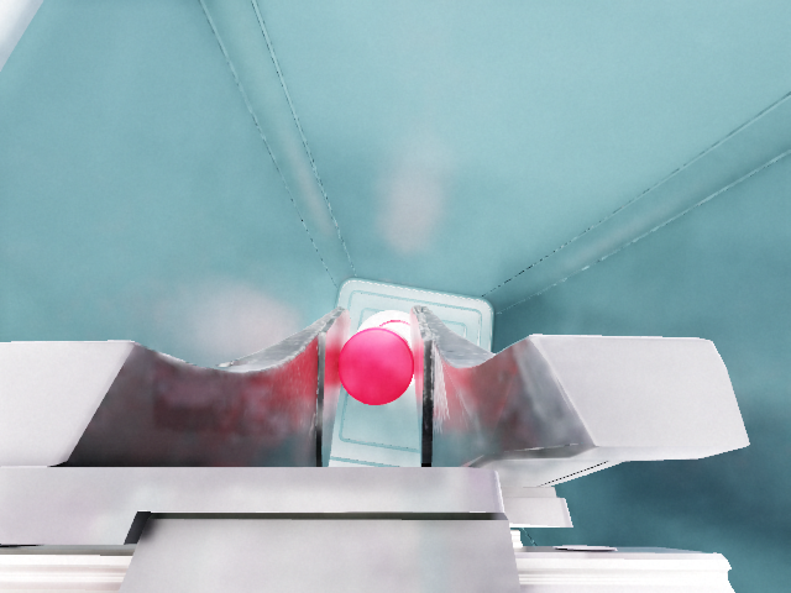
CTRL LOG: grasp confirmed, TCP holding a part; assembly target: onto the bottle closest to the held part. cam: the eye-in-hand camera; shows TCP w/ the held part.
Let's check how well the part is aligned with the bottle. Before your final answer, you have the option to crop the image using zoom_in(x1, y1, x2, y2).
zoom_in(310, 290, 470, 450)
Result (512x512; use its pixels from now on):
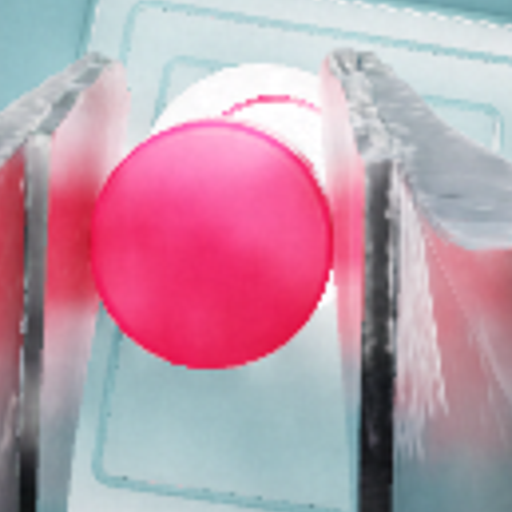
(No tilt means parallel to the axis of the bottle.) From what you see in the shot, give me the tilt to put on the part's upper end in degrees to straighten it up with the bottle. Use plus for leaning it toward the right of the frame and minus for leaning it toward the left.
5°
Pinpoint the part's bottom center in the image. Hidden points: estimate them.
[219, 229]
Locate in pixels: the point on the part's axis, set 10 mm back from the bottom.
[212, 241]
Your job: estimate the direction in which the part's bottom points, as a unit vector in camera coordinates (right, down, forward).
[0.03, 0.07, 1.00]
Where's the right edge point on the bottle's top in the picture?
[349, 173]
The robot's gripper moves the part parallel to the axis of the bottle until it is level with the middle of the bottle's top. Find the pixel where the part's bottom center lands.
[220, 230]
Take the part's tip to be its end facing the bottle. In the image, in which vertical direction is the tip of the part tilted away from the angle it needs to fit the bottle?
Up
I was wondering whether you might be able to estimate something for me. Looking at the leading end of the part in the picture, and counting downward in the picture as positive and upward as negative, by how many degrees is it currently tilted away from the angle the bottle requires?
-8°
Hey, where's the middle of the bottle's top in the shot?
[278, 172]
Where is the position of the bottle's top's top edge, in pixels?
[278, 102]
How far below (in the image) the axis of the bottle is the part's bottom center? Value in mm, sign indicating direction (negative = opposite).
10
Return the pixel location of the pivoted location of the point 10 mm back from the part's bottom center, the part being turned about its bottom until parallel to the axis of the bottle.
[219, 229]
